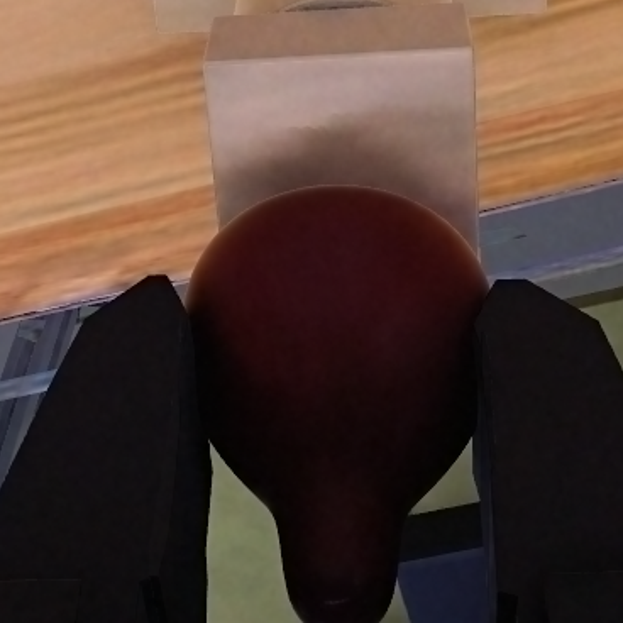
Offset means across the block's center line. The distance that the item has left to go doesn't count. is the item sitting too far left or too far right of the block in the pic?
too far left

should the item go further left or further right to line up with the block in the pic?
further right

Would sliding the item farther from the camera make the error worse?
Yes

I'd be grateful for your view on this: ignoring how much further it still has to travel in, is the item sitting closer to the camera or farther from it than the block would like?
farther

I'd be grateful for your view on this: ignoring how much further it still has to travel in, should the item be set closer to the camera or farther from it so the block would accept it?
closer

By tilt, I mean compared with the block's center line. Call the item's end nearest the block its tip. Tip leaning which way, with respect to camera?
Toward the camera.
